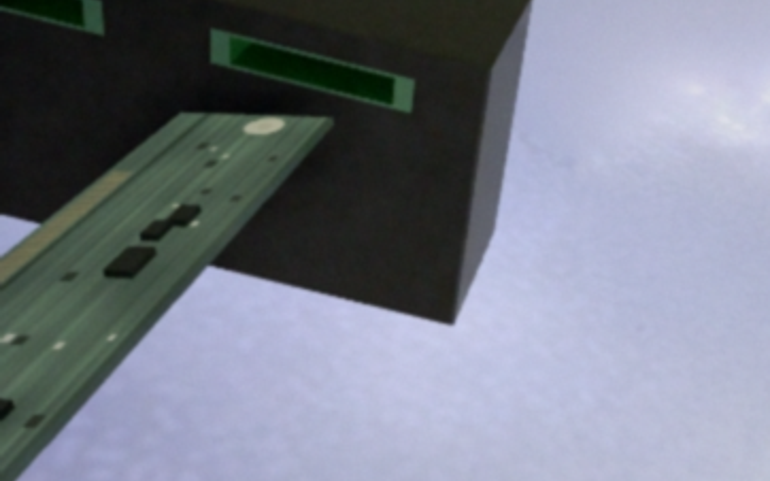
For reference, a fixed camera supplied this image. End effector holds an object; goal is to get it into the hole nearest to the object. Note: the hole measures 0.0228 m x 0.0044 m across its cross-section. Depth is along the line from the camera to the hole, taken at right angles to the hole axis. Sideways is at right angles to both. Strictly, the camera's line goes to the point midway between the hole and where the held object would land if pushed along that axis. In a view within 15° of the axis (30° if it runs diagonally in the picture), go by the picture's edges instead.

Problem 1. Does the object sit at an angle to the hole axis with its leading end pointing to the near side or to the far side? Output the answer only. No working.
far side
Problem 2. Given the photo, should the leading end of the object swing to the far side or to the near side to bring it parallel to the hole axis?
near side
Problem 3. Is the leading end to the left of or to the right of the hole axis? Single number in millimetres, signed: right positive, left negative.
-1.2
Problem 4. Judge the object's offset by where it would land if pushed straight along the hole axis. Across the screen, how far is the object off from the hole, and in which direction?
1.2 mm to the left
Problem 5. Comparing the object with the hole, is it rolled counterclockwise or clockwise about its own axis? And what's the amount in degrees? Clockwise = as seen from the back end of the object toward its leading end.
13.0° counterclockwise
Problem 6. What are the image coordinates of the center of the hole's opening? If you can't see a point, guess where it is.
(311, 71)
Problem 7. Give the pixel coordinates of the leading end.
(257, 118)
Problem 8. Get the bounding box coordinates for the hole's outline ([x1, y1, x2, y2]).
[229, 36, 395, 105]
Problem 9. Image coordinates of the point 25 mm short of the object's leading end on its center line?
(158, 211)
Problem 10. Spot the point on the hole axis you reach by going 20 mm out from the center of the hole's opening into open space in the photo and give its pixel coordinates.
(246, 147)
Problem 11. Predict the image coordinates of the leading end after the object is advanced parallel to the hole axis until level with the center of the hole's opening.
(299, 70)
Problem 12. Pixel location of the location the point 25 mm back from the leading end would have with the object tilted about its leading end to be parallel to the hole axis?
(154, 235)
